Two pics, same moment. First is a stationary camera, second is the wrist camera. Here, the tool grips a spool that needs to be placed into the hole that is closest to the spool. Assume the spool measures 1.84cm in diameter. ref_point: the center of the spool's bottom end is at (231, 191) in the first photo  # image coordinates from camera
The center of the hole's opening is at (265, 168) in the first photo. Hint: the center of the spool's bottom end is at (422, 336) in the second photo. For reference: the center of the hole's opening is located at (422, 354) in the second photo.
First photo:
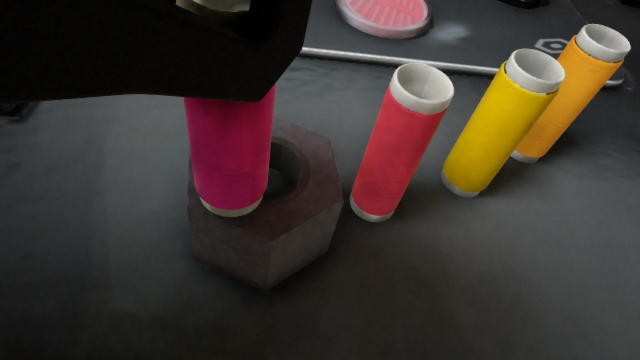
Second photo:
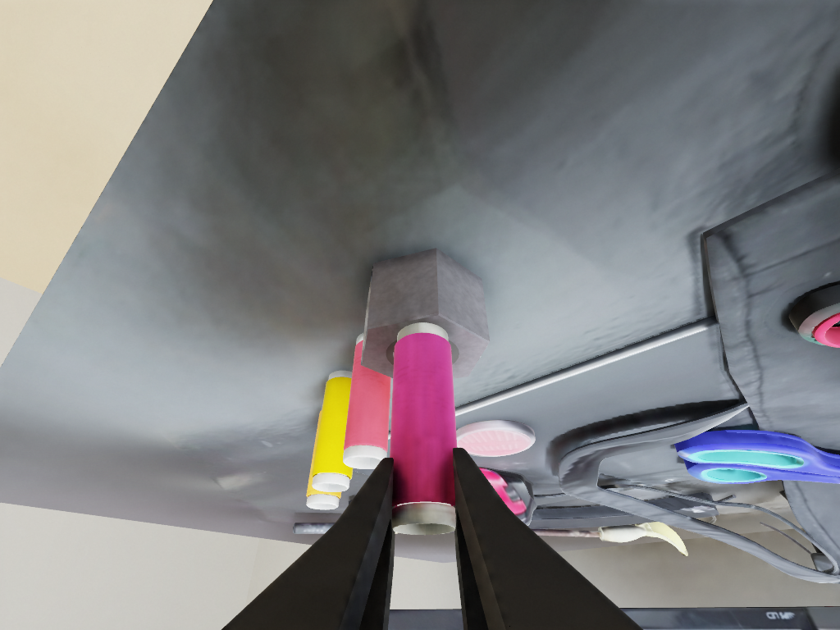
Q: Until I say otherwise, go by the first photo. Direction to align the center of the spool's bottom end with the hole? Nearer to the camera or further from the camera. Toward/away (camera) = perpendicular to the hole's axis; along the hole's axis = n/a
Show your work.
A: The first photo: leading end at (231, 191), hole at (265, 168)
The second photo: leading end at (422, 336), hole at (422, 354)
Let g be the gap along the axis, d the offset away from the first photo's camera, and s the offset to the right in the first photo
s ≈ -8.9 mm
In the first photo it looks -7.0 mm out along the axis: 0.64 g + 0.77 d + 0.04 s = -7.0
In the second photo it looks 0.0 mm across the axis (right is positive): 0.69 d - 0.73 s = 0.0
Solving: g = 0.9 mm, d = -9.4 mm
=> further
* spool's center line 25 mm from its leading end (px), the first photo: (230, 125)
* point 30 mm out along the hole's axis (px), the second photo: (422, 436)
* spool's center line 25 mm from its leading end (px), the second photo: (423, 406)
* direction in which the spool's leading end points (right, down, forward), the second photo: [0.00, -0.79, 0.61]
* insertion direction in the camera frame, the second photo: [0.00, -0.79, 0.61]
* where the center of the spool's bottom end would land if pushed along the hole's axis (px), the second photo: (422, 334)
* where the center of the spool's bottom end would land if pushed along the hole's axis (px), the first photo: (231, 193)
